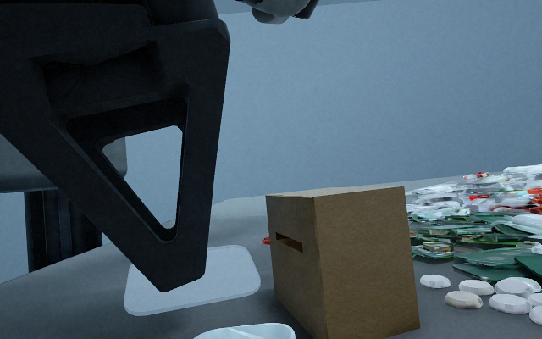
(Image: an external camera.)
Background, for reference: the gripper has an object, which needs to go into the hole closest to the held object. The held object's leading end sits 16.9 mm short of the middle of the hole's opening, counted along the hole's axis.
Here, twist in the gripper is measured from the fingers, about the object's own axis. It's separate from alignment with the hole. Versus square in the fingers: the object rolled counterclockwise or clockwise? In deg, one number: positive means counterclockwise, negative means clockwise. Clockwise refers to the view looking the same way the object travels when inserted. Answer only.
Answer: -22
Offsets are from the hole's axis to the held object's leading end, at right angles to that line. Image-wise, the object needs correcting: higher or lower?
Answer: Higher
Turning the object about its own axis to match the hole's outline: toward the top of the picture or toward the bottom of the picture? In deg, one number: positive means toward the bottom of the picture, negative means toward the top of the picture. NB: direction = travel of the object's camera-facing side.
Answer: -23
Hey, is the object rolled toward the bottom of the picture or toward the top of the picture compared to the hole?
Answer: down
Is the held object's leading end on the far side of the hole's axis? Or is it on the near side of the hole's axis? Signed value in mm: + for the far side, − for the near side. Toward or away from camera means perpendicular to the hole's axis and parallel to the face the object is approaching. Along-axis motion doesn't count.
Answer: -3.1
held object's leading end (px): (254, 265)
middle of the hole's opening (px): (287, 241)
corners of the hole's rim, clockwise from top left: (275, 231), (302, 243), (303, 253), (276, 240)
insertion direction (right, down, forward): [0.95, -0.08, 0.30]
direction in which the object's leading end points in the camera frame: [0.95, -0.06, 0.31]
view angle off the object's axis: 77°
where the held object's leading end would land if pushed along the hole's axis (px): (292, 258)
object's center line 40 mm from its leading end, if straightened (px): (148, 283)
